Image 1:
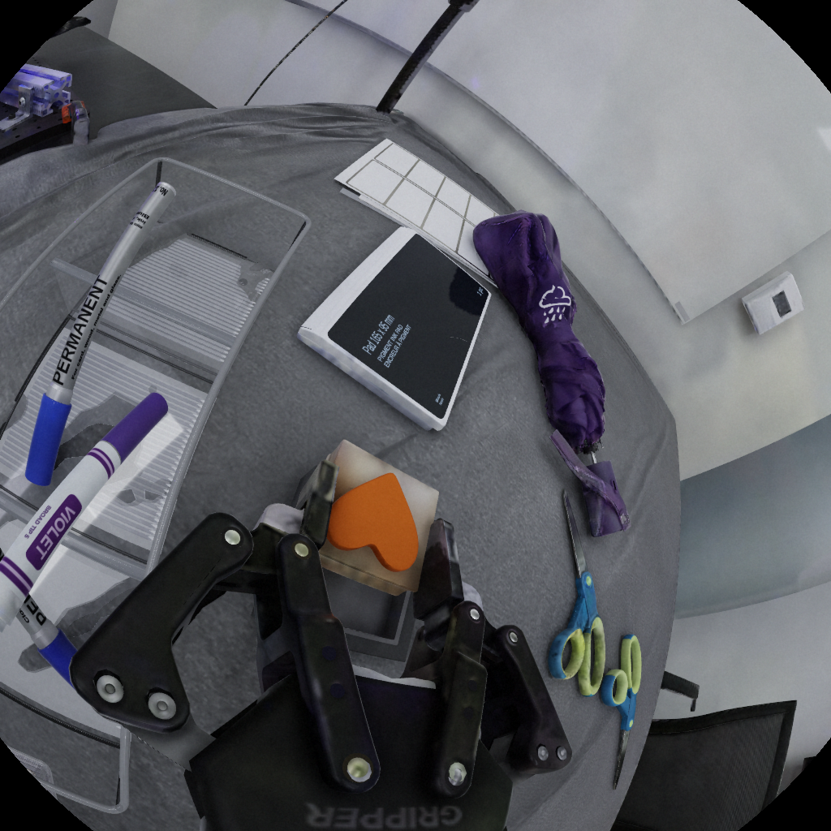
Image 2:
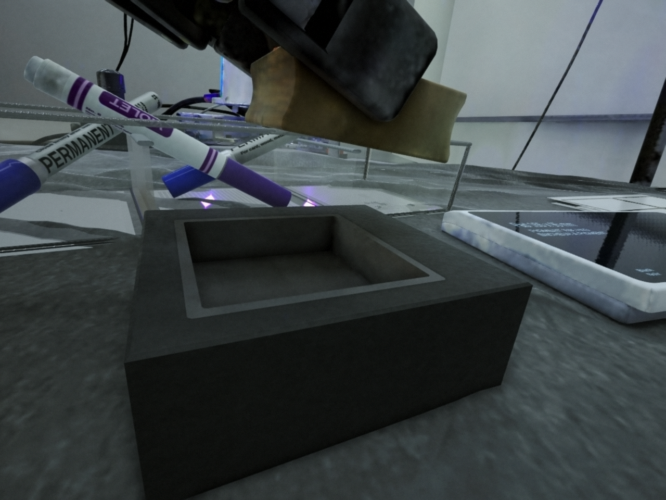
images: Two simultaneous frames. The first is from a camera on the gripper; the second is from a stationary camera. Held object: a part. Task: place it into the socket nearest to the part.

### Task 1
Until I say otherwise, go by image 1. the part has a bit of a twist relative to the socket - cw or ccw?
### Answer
cw
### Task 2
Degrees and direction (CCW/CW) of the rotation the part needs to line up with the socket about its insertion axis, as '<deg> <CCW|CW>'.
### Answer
3 CCW
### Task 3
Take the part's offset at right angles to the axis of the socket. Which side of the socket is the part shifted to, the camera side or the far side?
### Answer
The camera side, 8.6 mm.
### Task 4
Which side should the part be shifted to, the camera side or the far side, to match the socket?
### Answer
The far side, 8.6 mm.
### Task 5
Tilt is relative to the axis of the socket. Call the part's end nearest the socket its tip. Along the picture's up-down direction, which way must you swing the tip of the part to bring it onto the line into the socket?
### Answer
Upward
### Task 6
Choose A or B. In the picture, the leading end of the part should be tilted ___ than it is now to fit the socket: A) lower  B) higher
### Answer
B
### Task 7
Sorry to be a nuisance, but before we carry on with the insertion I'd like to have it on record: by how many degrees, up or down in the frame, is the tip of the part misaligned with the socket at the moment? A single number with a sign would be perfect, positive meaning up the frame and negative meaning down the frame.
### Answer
-6°
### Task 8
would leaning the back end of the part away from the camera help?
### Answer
no
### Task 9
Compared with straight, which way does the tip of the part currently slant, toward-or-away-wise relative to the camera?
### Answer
Toward the camera
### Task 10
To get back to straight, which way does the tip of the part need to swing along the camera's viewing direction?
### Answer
Away from the camera
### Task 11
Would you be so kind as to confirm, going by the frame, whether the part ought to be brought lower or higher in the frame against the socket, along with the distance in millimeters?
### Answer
Lower, 26.2 mm
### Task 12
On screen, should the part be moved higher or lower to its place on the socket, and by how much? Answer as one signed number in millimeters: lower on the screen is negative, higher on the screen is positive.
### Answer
-26.2 mm
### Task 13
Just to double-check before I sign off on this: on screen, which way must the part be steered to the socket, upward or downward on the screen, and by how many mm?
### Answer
Downward, 26.2 mm
